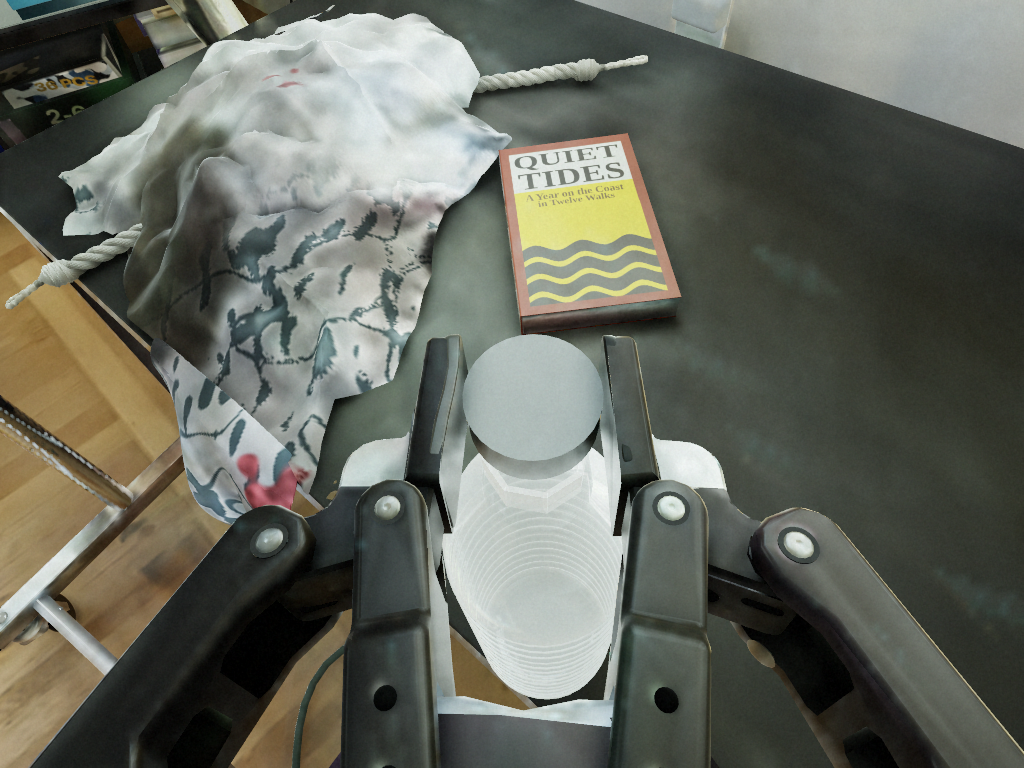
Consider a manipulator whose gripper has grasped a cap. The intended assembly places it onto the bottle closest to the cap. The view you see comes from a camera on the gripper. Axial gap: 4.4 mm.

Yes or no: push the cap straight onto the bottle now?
No. Tilt the cap's top 7 degrees farther from the camera, pivoting on its bottom. Shift the cap 5.6 mm closer to the camera. Then guide it straight on.
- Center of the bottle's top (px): (535, 448)
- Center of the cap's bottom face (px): (533, 417)
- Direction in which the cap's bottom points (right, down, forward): [0.05, 0.46, 0.89]
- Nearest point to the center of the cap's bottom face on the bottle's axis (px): (534, 439)
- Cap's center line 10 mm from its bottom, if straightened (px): (532, 393)
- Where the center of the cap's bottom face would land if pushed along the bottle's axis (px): (534, 427)
